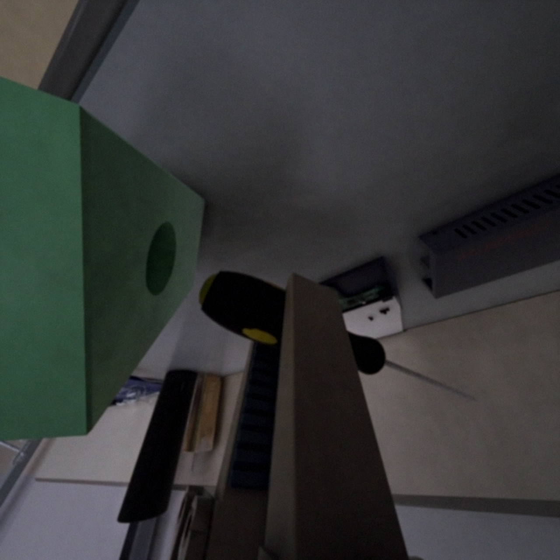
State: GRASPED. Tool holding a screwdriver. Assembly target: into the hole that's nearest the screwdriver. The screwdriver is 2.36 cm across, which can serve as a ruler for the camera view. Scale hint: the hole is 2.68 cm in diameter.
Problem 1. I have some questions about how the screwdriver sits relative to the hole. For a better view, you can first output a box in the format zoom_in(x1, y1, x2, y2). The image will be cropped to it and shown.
zoom_in(80, 180, 330, 430)
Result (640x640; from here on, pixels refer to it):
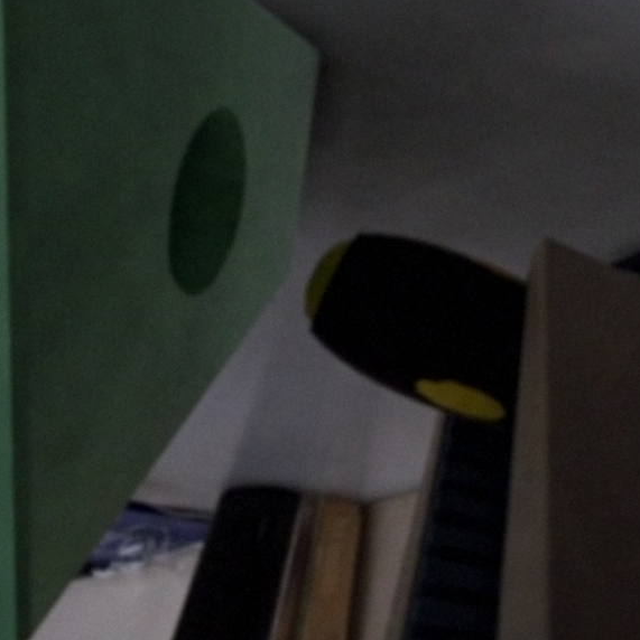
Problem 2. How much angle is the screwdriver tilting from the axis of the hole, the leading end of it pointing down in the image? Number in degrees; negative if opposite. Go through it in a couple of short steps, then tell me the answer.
Leading end at (313, 272)
30 mm back along its center line: (497, 348)
If it were straight, that would be at (509, 302)
The difference has a component of 46.9 px down in the image
At about 6.23 px/mm, that's 46.9 / 6.23 = 7.5 mm
Its rear end leans asin(7.5 / 30) = 14° that way, so its leading end points up in the image
So: -14
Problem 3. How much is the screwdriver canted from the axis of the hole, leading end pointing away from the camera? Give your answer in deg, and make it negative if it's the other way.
+3
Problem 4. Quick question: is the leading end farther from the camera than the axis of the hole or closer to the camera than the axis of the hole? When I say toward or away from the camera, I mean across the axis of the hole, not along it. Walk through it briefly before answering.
Leading end at (313, 272), hole at (214, 203)
Gap along the axis ≈ 14.7 mm
Pushed straight in, it lands at (197, 254)
Its miss has a component of 6.5 px closer to the camera
Scale that way ≈ 2.66 px/mm
Offset = 6.5 / 2.66 = 2.4 mm
So: closer
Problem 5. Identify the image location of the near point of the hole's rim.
(172, 189)
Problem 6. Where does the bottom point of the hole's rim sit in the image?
(194, 298)
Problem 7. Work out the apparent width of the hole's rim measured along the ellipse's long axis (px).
193 px
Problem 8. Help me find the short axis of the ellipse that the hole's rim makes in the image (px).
71 px
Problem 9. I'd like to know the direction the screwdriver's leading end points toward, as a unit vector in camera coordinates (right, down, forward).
[-0.88, -0.42, -0.22]
